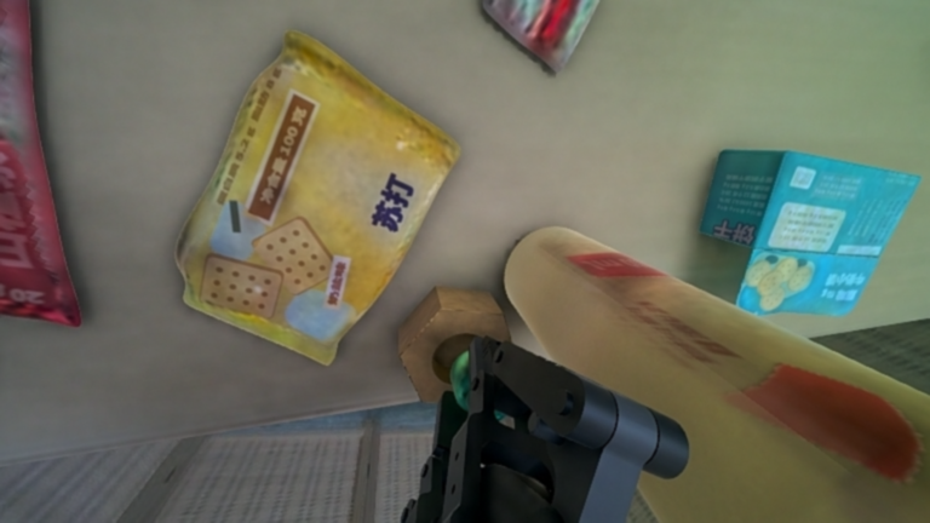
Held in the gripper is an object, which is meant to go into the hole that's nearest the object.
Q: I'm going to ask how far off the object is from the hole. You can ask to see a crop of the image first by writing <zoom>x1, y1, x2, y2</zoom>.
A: <zoom>400, 260, 560, 420</zoom>
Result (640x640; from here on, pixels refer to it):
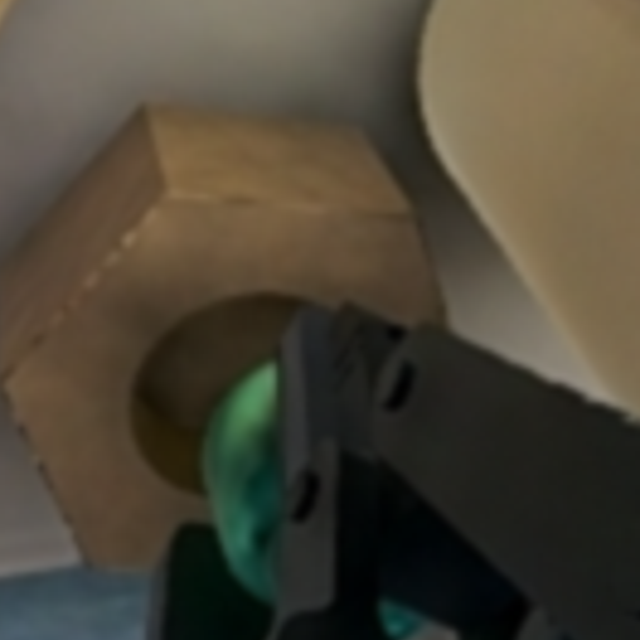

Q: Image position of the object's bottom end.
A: (310, 440)

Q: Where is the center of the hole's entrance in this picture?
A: (250, 399)

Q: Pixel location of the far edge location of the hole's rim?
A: (281, 490)

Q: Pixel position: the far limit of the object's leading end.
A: (337, 521)

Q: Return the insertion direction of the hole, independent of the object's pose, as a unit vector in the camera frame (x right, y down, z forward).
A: [-0.20, -0.32, 0.93]

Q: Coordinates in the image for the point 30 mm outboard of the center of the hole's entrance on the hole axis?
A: (295, 545)

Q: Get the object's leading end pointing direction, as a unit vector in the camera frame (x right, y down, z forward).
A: [-0.20, -0.33, 0.92]

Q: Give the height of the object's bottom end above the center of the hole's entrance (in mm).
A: 11.0

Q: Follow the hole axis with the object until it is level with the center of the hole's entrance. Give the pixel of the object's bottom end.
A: (293, 392)

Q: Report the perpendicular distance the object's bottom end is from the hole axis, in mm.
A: 6.6
